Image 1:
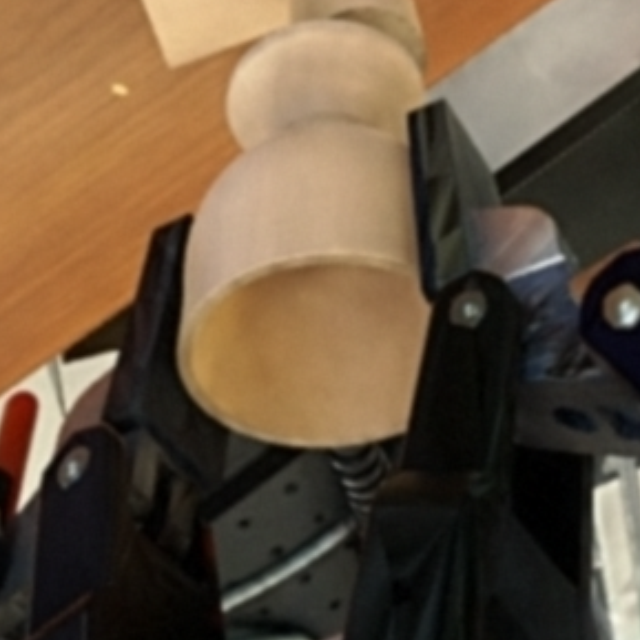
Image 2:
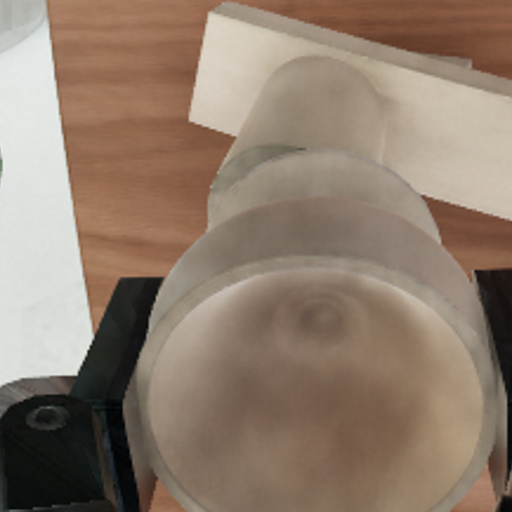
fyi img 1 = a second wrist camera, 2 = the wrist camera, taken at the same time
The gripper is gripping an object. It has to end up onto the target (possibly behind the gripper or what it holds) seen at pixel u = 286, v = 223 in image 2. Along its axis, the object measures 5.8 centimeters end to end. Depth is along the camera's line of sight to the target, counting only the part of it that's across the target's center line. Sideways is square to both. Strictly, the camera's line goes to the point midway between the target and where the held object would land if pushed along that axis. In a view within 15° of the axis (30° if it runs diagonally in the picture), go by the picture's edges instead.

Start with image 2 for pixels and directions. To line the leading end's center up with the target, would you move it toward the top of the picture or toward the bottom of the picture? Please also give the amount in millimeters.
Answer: 3.1 mm up
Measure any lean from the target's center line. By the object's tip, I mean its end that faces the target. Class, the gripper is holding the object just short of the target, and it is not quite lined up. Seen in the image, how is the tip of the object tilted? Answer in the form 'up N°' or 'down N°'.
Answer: down 4.2°
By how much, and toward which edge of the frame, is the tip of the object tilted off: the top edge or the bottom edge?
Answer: 4.2° toward the bottom edge
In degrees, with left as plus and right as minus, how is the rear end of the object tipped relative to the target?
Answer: -14.7°
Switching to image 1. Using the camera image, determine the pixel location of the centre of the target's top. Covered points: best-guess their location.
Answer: (360, 71)
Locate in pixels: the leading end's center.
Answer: (326, 95)
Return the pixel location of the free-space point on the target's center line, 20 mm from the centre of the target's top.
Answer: (385, 122)
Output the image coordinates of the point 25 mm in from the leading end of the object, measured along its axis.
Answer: (328, 189)
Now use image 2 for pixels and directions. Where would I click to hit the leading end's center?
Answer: (323, 257)
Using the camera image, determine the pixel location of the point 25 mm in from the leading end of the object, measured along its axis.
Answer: (319, 314)
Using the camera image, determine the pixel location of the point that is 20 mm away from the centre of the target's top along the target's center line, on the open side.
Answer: (249, 269)
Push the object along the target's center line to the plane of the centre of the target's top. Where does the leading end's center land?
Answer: (331, 244)
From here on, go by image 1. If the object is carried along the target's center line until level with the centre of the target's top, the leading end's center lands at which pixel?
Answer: (321, 81)
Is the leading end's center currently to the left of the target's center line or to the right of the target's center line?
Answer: Left
